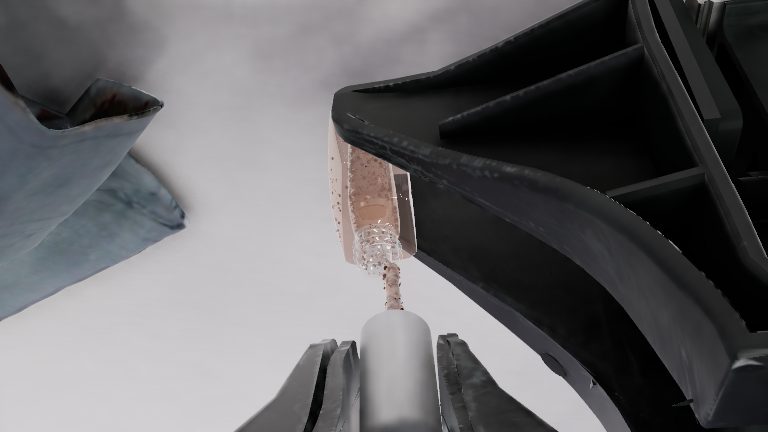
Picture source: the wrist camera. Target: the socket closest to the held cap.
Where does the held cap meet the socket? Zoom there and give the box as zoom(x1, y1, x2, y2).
zoom(270, 220, 450, 400)
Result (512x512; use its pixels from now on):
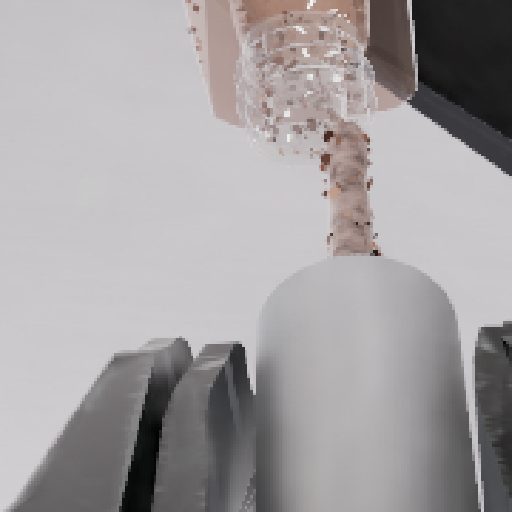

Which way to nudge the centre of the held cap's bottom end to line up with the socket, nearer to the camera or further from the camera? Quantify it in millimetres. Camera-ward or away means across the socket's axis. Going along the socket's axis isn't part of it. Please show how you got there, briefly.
Leading end at (344, 136), socket at (308, 131)
Gap along the axis ≈ 2.9 mm
Pushed straight in, it lands at (342, 109)
Its miss has a component of 19.7 px nearer to the camera
Scale that way ≈ 7.62 px/mm
Offset = 19.7 / 7.62 = 2.6 mm
Answer: 2.6 mm further

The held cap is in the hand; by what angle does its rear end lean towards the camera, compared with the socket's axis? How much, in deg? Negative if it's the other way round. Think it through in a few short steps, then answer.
If it were straight, the held cap would be seen about 51° from end-on
It's seen about 35° from end-on
Its rear end leans 51 - 35 = 16° nearer to the camera, so its leading end points further from the camera
Answer: 16
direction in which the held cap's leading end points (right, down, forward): [-0.03, -0.52, 0.85]
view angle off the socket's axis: 50°
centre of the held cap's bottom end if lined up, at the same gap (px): (310, 158)
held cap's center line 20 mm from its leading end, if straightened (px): (358, 339)
